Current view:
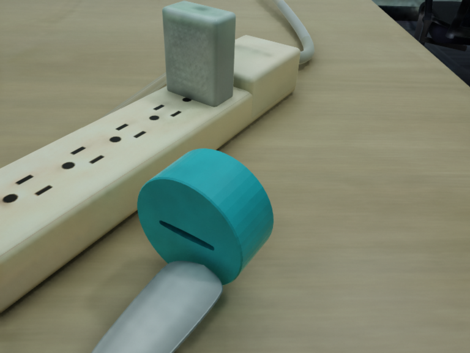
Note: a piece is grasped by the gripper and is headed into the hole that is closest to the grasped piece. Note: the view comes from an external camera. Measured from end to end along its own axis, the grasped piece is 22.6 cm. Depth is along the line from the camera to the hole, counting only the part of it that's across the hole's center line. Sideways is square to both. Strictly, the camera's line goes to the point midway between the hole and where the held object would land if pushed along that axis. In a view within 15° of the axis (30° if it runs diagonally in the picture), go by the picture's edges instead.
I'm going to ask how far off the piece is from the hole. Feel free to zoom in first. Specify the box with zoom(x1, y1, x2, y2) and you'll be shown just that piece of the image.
zoom(140, 193, 300, 353)
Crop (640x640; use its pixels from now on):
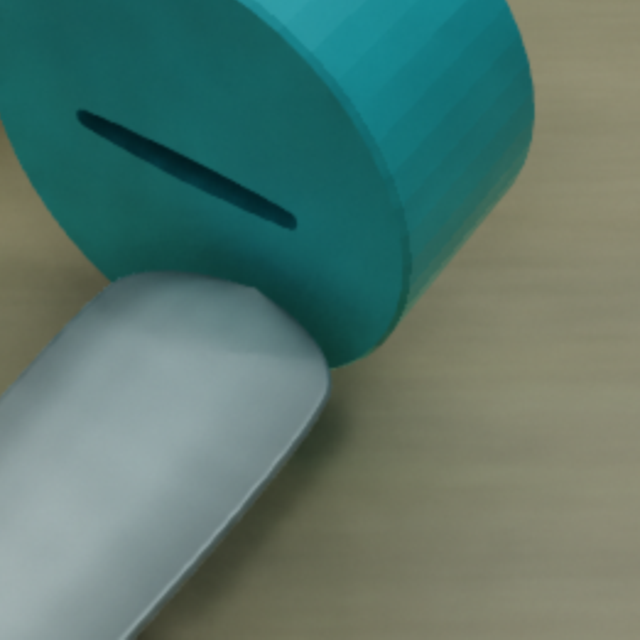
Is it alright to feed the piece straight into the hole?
Not yet. Tilt the piece's tail end 2° left and 2° towards the camera, pivoting on its leading end. Move the piece 12.0 mm left and 2.5 mm towards the camera. Then push it straight in.
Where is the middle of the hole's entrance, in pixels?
(183, 168)
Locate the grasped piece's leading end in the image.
(257, 295)
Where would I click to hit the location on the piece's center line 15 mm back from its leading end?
(148, 423)
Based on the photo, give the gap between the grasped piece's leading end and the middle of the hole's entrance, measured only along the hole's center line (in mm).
2.0
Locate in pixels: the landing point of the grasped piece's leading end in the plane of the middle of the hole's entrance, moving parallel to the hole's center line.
(270, 280)
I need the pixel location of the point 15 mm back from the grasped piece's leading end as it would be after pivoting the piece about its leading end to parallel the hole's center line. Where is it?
(146, 416)
